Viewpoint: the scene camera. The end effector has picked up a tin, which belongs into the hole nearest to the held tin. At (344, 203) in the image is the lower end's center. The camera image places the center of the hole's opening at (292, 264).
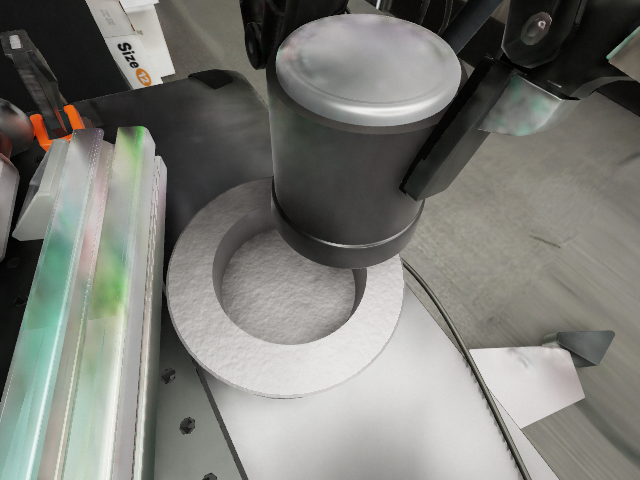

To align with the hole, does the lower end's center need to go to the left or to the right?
left

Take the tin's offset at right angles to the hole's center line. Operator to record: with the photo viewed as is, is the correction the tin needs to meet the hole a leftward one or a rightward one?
Leftward

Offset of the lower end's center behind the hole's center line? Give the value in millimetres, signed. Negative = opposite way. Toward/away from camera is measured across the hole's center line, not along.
32.1

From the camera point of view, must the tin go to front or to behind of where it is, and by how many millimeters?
To front, 32.1 mm
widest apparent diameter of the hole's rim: 155 px
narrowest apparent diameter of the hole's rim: 141 px
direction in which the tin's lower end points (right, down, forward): [-0.02, 0.51, 0.86]
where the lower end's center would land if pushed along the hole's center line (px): (338, 222)
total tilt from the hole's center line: 6°
